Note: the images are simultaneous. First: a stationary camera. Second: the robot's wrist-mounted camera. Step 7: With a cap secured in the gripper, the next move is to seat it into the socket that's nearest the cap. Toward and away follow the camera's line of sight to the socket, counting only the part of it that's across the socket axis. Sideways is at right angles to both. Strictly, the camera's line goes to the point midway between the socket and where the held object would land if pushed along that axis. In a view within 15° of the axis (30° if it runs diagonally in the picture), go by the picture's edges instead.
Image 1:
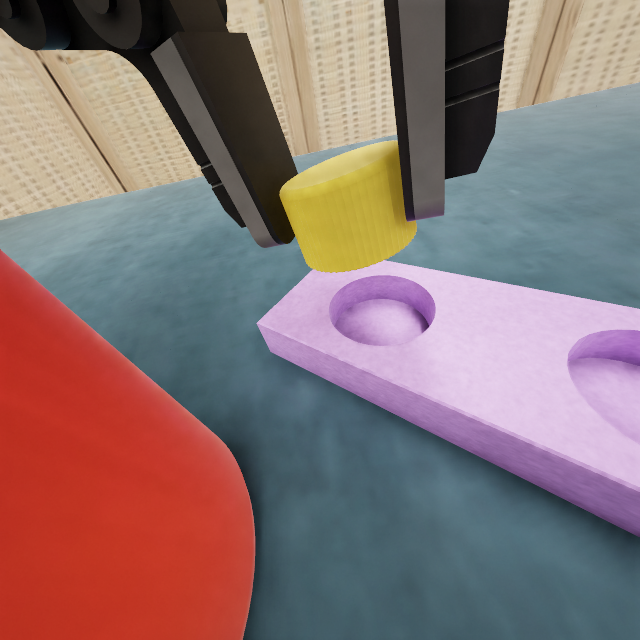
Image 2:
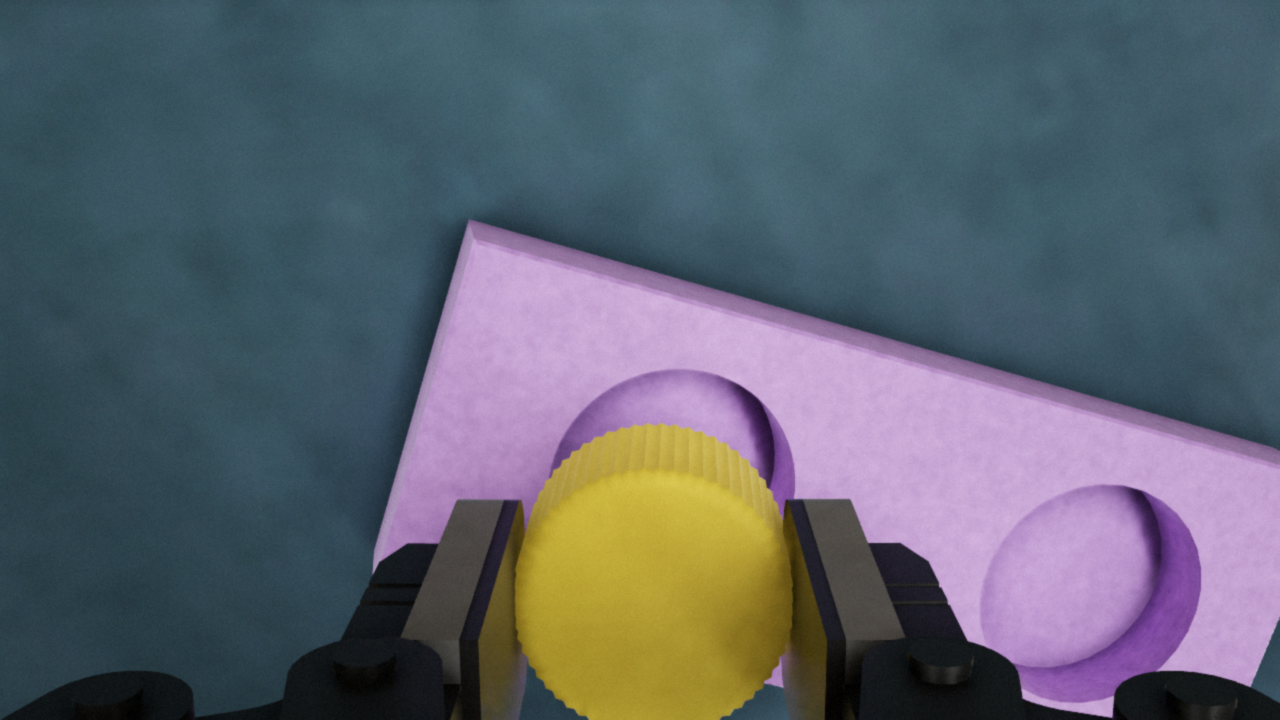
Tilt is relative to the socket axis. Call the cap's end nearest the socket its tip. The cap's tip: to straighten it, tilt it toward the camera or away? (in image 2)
Toward, by 6°.
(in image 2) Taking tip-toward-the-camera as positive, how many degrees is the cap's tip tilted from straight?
-6 degrees
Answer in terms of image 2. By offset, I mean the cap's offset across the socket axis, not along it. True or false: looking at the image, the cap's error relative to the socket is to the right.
False
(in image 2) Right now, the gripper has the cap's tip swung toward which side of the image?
Right
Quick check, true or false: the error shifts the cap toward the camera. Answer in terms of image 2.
True
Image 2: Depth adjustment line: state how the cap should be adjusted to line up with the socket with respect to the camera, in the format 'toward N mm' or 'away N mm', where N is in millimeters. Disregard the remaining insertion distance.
away 3 mm
